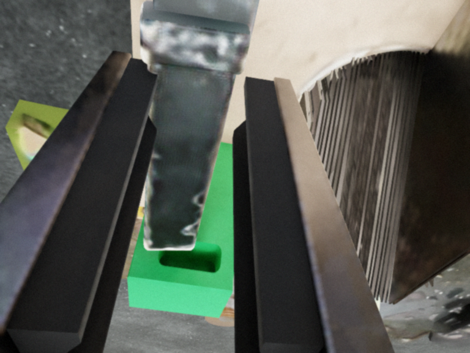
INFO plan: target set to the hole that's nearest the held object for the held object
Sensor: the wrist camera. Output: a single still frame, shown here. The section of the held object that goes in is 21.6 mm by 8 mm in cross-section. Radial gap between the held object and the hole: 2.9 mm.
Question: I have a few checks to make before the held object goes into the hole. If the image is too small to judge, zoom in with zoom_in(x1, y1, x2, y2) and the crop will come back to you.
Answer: zoom_in(60, 100, 280, 320)
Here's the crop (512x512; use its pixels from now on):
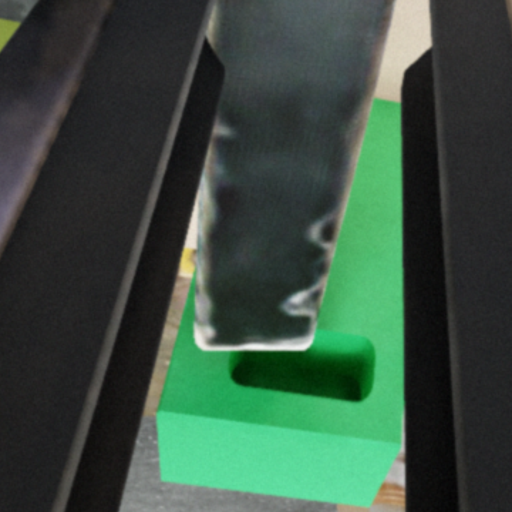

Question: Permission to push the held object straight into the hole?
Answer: Not yet. Twist the held object 10 deg clockwise, as seen from its tail end. Move the held object 0.0098 m right. Then slide it straight in.

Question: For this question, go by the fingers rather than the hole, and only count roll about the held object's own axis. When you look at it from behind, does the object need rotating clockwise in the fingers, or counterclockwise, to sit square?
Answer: clockwise

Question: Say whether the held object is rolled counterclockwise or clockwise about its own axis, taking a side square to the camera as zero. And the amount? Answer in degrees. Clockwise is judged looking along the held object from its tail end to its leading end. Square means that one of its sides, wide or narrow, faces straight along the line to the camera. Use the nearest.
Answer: Counterclockwise, 6 deg

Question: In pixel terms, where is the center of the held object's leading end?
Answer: (254, 336)

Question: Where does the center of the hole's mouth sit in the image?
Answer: (303, 359)

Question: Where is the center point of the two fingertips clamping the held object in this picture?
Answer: (324, 13)

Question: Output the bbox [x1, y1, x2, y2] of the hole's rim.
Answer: [228, 319, 375, 401]

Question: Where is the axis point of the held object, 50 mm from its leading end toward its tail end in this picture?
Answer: (276, 162)

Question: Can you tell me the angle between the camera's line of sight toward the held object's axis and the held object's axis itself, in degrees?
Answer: 29 deg

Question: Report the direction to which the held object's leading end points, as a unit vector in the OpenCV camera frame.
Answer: [-0.20, 0.64, 0.75]

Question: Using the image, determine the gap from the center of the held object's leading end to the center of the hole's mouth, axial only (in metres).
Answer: 0.0024 m

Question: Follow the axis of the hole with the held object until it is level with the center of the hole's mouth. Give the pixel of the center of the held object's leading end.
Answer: (253, 342)

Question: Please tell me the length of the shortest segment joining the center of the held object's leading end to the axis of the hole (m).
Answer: 0.0100 m
